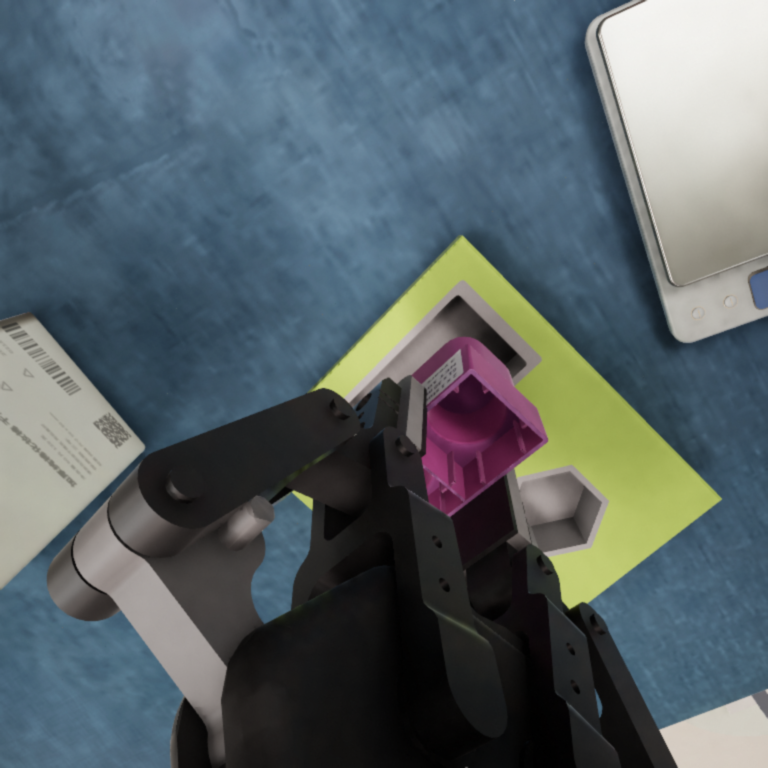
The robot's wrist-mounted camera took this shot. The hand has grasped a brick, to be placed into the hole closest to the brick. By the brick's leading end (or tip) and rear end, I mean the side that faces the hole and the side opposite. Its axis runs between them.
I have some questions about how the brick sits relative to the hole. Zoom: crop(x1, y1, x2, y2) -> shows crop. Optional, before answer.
crop(240, 160, 640, 560)
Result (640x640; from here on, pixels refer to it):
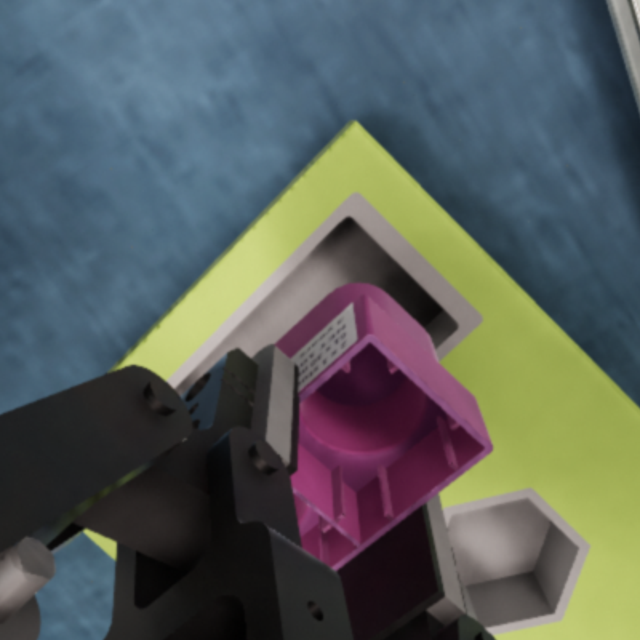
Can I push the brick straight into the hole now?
Not yet. Tilt the brick's rear end 11 degrees towards the camera, pivoting on its leading end. Then slide it straight in.
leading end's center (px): [303, 400]
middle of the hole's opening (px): [301, 370]
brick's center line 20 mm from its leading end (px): [303, 448]
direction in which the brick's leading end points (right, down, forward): [0.07, -0.43, 0.90]
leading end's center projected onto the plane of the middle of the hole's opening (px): [303, 372]
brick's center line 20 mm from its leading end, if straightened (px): [303, 430]
